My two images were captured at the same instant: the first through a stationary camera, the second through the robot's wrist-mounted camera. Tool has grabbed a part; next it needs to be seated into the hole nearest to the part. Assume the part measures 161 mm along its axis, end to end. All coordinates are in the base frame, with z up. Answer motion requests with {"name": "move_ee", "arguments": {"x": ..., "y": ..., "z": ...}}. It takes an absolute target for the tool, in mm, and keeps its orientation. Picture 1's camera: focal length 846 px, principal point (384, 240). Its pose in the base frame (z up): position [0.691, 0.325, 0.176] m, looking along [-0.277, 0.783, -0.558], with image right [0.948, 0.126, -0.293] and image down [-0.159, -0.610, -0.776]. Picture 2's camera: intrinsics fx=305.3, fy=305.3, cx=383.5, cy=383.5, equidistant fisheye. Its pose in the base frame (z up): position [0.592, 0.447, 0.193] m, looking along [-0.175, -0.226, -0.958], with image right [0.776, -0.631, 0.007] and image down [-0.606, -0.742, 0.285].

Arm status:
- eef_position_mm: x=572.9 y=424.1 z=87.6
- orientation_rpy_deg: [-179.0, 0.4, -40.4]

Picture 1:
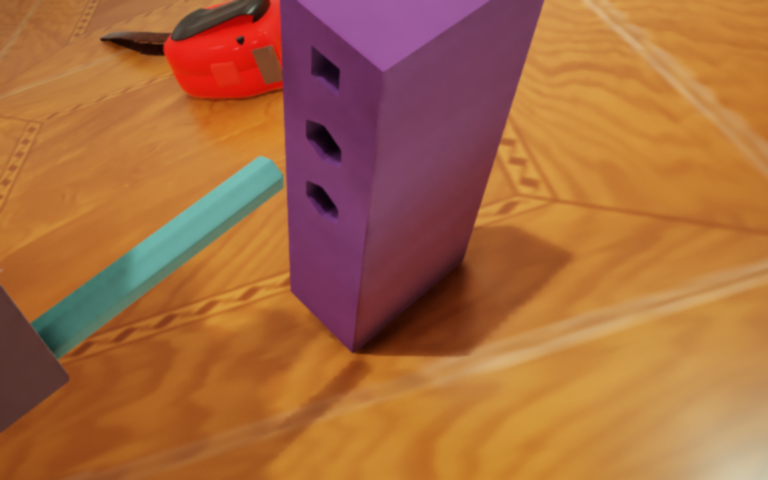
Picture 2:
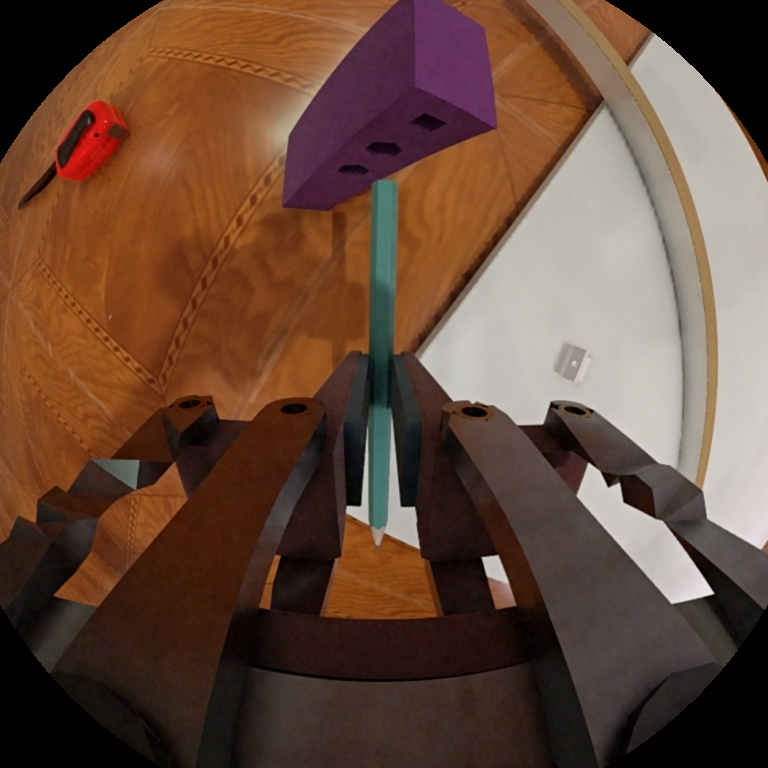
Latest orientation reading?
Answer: [-179.0, 0.4, -40.4]
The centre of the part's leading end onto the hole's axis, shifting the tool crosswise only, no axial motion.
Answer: {"name": "move_ee", "arguments": {"x": 572.3, "y": 424.7, "z": 85.5}}
